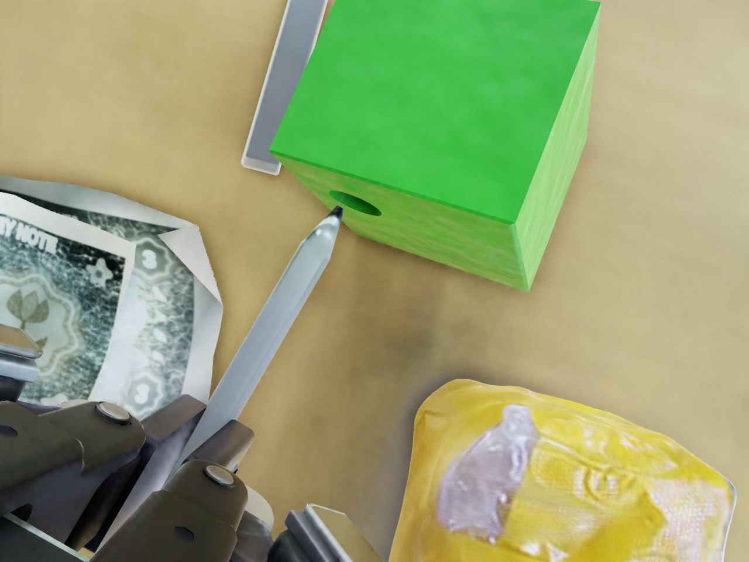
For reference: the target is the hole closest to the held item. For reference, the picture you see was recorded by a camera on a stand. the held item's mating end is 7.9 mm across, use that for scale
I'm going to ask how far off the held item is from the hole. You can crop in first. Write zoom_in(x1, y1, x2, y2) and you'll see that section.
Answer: zoom_in(230, 160, 430, 360)
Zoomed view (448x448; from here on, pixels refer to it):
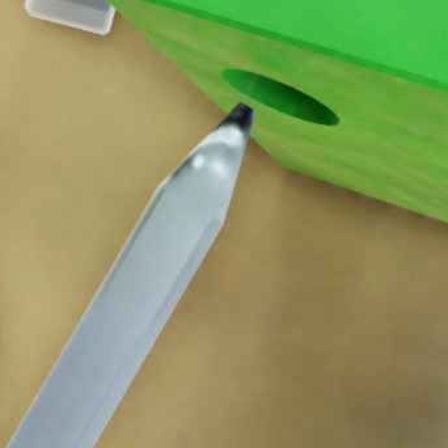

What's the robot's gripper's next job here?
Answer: Swing the held item's tail end 7° to the right and 5° nearer to the camera, pivoting on its leading end. Shift the held item 2.8 mm to the right and 2.3 mm further from the camera. Then push it straight in.
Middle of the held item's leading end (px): [247, 106]
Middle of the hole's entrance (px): [280, 97]
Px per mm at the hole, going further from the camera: 2.0
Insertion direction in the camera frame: [0.38, -0.92, 0.10]
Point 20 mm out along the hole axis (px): [207, 269]
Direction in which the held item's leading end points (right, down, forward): [0.49, -0.87, 0.03]
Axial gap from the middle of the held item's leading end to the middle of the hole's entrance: 2.8 mm
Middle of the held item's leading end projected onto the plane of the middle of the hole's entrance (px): [257, 82]
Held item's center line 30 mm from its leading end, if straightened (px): [134, 372]
